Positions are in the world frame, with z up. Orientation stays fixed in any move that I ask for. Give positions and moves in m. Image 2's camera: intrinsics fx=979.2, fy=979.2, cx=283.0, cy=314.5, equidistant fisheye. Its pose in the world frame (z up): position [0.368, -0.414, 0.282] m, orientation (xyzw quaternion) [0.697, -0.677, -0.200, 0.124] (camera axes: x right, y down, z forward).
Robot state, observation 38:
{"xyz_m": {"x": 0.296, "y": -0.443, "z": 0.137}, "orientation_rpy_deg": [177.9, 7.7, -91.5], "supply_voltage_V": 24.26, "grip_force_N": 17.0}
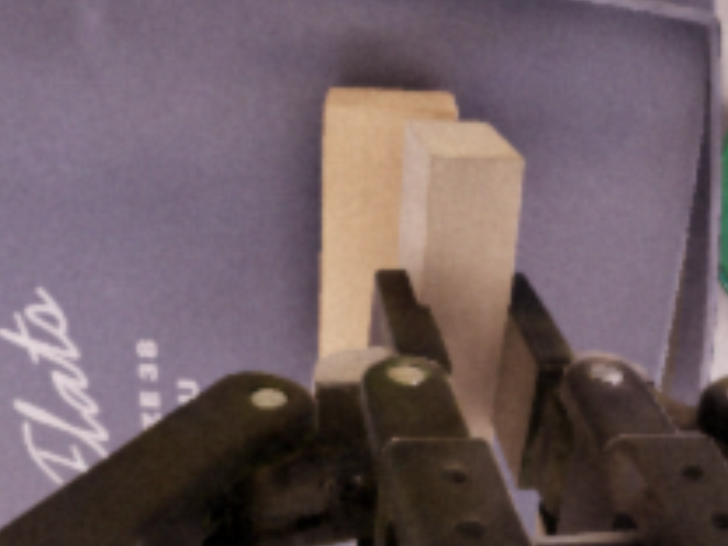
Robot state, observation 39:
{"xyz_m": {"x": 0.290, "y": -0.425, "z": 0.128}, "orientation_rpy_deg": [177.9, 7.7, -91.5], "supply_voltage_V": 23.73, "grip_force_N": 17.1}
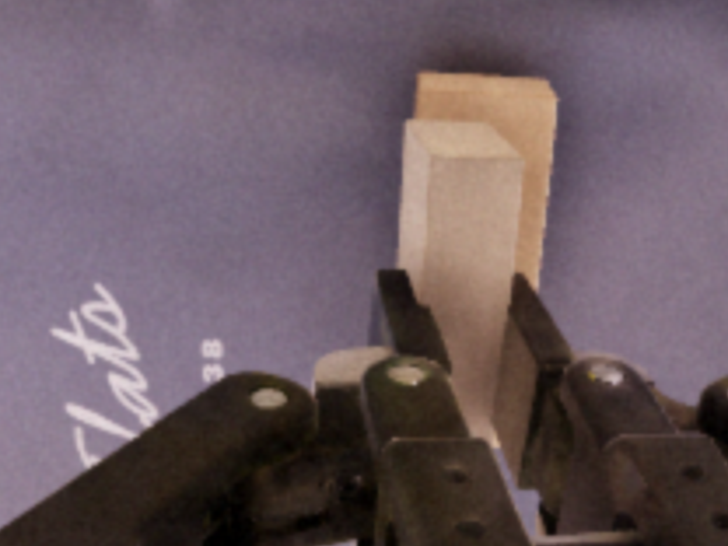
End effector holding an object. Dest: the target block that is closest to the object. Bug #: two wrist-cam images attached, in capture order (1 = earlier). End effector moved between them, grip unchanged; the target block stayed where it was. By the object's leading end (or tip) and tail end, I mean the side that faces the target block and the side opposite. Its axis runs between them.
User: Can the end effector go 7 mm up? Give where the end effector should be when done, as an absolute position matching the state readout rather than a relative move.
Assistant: {"x": 0.290, "y": -0.425, "z": 0.135}

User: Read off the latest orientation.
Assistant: [177.9, 7.7, -91.5]

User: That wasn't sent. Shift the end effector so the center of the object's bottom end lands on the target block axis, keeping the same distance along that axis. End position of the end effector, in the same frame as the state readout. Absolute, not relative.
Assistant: {"x": 0.294, "y": -0.433, "z": 0.128}
